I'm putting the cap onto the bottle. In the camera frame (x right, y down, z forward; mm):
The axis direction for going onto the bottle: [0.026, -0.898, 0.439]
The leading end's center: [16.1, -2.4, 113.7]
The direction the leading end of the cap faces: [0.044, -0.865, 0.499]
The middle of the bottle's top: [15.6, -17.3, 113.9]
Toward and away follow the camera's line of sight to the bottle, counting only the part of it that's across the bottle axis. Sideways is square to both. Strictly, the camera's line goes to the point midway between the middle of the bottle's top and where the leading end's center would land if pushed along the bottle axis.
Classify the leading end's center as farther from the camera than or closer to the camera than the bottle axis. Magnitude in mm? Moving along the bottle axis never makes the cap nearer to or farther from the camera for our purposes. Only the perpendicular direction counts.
Farther, 6.4 mm

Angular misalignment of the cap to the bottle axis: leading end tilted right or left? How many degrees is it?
0 degrees

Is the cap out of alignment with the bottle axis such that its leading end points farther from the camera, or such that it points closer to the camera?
Farther
